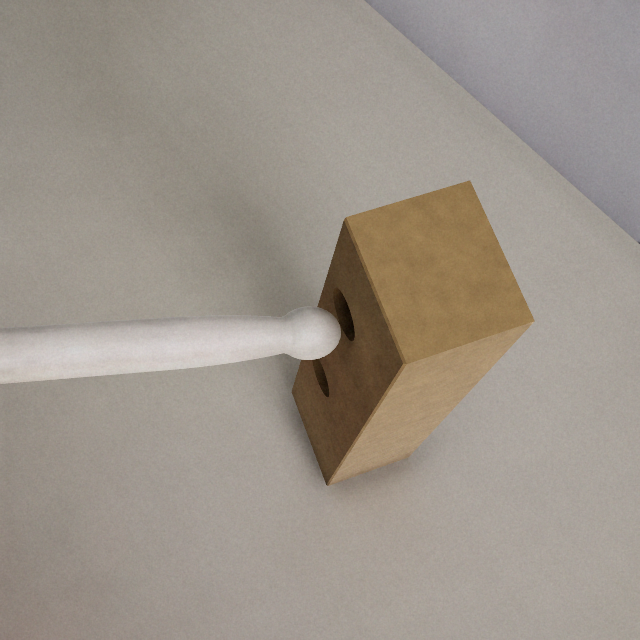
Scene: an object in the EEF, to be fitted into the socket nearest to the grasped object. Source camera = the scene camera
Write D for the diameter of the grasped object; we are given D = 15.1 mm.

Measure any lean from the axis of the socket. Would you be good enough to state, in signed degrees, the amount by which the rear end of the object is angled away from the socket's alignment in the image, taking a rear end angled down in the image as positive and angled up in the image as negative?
-13°
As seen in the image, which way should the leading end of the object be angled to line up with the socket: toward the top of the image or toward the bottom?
top
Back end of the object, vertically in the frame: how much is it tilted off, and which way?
13°, up
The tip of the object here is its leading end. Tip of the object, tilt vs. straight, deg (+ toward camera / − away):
-8°
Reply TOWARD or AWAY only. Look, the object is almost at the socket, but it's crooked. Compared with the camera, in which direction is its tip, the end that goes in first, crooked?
AWAY
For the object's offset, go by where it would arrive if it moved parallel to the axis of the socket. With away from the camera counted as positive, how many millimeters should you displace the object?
-3 mm
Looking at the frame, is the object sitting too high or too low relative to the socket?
Too low
